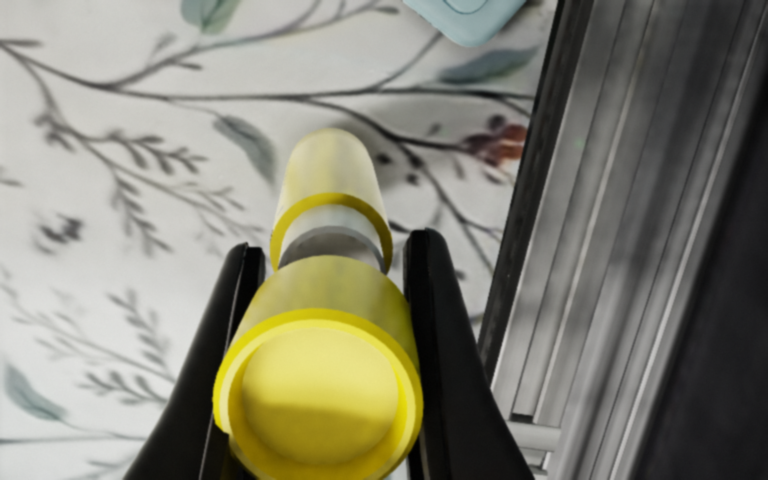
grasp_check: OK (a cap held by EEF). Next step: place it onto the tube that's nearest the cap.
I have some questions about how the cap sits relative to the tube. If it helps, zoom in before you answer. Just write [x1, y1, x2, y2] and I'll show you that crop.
[210, 190, 500, 480]
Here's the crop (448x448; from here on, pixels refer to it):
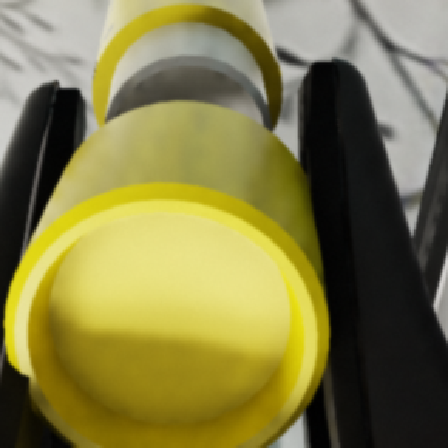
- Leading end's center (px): x=184, y=228
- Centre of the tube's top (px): x=188, y=138
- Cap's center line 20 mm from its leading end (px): x=168, y=326
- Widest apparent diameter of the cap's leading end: 267 px
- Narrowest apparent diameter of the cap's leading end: 246 px
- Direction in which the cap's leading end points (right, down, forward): [0.00, -0.27, 0.96]
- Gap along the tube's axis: 24.4 mm
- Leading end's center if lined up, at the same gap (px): x=189, y=228
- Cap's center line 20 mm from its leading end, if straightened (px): x=185, y=334
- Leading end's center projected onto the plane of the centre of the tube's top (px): x=184, y=138

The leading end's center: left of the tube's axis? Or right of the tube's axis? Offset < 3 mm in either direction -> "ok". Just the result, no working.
ok

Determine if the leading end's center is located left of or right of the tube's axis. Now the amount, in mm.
Left, 0.5 mm

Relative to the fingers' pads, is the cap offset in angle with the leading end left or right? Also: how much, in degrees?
Right, 1°

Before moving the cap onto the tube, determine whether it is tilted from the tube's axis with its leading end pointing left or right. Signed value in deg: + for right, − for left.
4

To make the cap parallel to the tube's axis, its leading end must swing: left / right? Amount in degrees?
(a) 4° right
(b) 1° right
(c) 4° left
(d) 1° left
c

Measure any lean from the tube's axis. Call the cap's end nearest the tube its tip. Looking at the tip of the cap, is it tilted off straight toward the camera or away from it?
Away

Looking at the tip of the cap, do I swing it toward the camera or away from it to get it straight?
Toward

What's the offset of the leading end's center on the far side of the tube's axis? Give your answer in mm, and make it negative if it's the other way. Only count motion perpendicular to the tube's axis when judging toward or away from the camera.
0.0
